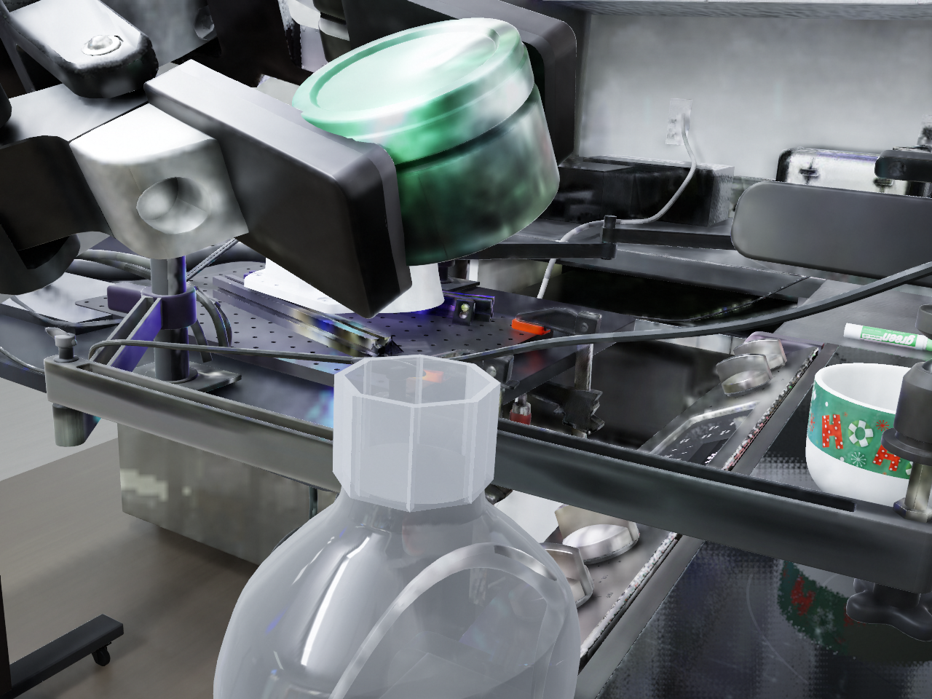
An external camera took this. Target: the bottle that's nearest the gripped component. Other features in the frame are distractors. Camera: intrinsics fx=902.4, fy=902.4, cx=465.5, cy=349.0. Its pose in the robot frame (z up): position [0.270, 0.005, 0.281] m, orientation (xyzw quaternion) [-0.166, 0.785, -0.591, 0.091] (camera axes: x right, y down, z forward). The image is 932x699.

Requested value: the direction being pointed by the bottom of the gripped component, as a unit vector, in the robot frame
[-0.17, -0.42, -0.89]
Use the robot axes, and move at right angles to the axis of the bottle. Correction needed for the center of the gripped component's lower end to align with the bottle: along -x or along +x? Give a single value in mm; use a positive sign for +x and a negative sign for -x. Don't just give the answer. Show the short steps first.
Move right ≈ -3.5 mm, along [-0.92, -0.39, 0.00]
Move farther from the camera ≈ 8.0 mm, along [0.39, -0.92, 0.00]
x: -3.5 × -0.92 + 8.0 × 0.39 = 6.3 mm
=> 6.3
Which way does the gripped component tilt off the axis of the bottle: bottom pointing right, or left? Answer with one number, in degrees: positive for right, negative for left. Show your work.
Bottom at (449, 204)
10 mm back along its center line: (427, 137)
If it were straight, that would be at (452, 128)
The difference has a component of 24.6 px left
At about 7.64 px/mm, that's 24.6 / 7.64 = 3.2 mm
Its upper end leans asin(3.2 / 10) = 19° that way, so its bottom points right
=> 19
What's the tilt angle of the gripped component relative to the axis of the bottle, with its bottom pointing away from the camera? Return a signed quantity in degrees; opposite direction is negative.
20
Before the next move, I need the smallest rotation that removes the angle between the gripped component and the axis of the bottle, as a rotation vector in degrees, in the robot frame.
[25, -10, 0]
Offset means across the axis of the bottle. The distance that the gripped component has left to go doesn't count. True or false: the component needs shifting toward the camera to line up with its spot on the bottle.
False
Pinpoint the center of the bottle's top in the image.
(417, 378)
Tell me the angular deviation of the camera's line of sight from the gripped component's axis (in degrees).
64
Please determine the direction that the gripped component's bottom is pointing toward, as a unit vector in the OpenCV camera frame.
[0.27, 0.77, 0.58]
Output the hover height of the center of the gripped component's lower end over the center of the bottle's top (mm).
27.8
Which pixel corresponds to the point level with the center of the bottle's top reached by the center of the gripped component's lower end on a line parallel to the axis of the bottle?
(440, 397)
